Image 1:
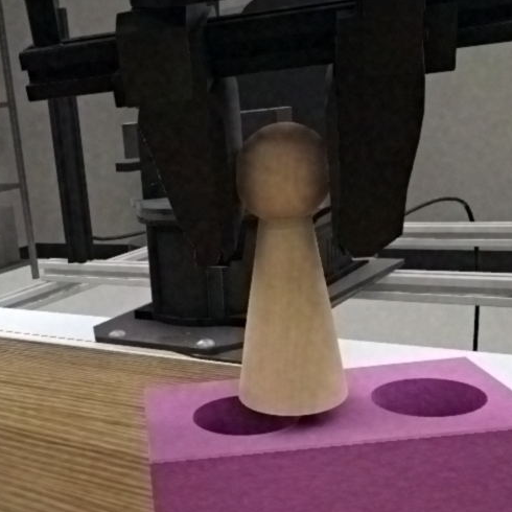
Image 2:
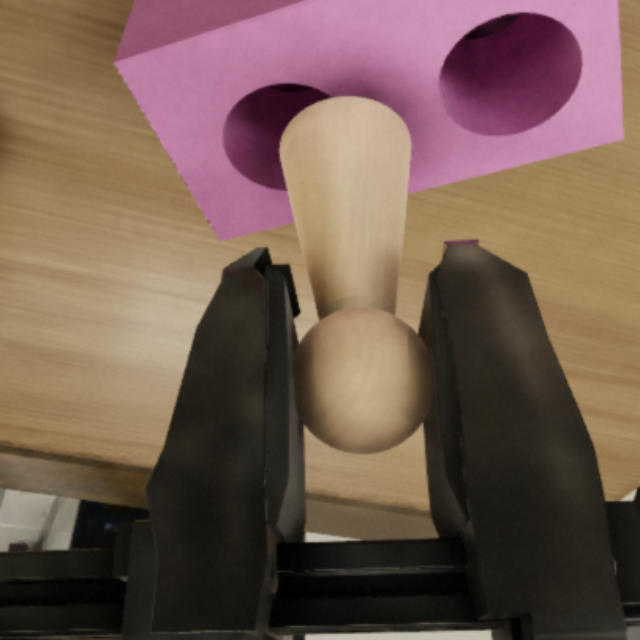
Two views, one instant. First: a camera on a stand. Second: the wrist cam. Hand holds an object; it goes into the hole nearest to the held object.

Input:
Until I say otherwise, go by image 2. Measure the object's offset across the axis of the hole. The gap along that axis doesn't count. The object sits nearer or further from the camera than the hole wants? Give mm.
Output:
Nearer, 1.0 mm.
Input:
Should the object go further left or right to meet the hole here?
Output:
left
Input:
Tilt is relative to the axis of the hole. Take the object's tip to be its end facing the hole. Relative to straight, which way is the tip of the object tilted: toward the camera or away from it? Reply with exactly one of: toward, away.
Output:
toward
